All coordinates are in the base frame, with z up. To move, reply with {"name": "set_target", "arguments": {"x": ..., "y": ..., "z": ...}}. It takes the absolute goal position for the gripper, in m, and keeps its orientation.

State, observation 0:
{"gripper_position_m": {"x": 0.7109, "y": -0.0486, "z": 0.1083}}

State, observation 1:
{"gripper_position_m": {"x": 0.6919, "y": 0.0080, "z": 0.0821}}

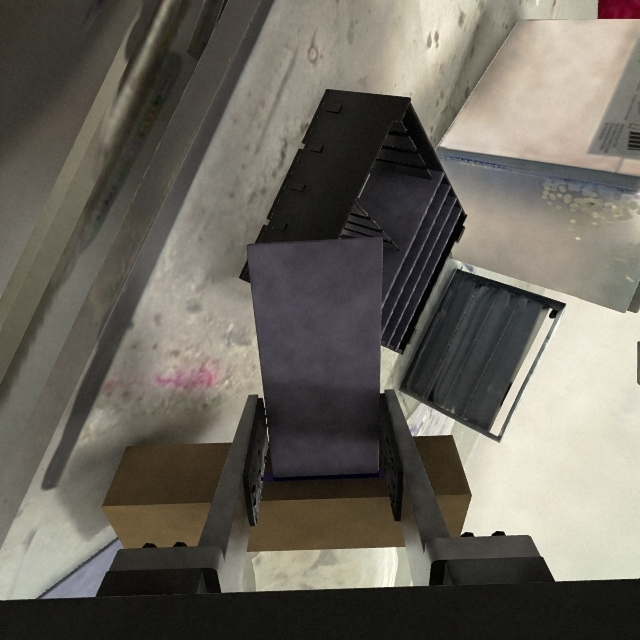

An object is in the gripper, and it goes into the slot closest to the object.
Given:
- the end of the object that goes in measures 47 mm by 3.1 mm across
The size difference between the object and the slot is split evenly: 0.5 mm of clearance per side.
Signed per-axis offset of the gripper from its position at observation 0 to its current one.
{"x": -0.0190, "y": 0.0566, "z": -0.0262}
